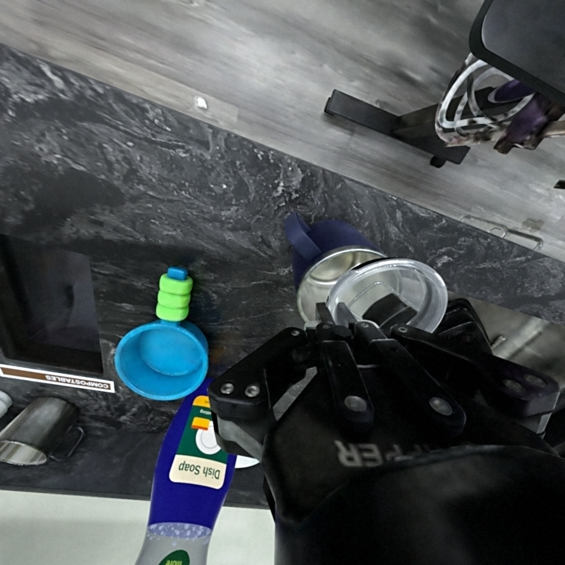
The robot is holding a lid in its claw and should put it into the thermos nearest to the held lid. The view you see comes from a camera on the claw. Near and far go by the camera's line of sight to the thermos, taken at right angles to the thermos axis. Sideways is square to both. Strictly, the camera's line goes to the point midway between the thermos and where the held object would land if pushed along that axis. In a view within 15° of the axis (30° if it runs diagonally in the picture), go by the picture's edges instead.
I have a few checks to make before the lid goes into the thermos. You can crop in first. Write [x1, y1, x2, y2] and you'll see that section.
[290, 160, 510, 380]
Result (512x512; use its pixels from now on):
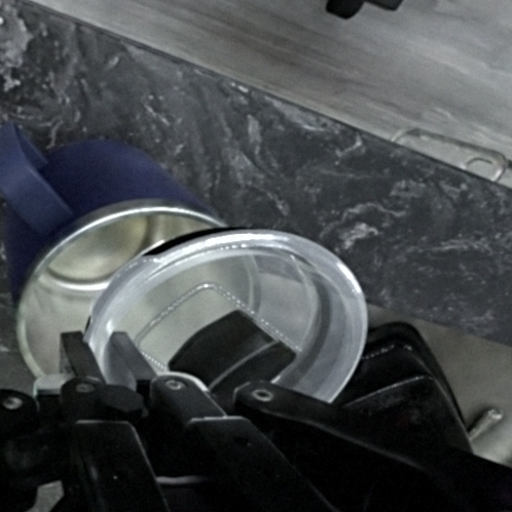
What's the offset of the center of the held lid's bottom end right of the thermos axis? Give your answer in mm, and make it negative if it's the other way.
+16
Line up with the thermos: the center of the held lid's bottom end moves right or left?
Left
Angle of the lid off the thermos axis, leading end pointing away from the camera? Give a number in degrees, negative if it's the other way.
+2
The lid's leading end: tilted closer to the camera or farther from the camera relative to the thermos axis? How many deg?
2° farther
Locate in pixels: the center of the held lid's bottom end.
(195, 328)
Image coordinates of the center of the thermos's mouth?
(138, 321)
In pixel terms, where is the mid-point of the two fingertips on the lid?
(90, 359)
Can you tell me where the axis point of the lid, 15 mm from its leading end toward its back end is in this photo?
(213, 353)
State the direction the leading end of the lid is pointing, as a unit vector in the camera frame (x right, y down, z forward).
[-0.01, -0.47, 0.88]
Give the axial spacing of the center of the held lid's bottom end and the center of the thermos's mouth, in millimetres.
7
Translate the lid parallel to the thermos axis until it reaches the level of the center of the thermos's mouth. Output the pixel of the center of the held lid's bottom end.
(188, 317)
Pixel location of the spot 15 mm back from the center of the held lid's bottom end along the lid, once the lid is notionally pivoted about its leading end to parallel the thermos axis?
(213, 354)
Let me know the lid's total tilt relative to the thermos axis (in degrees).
2
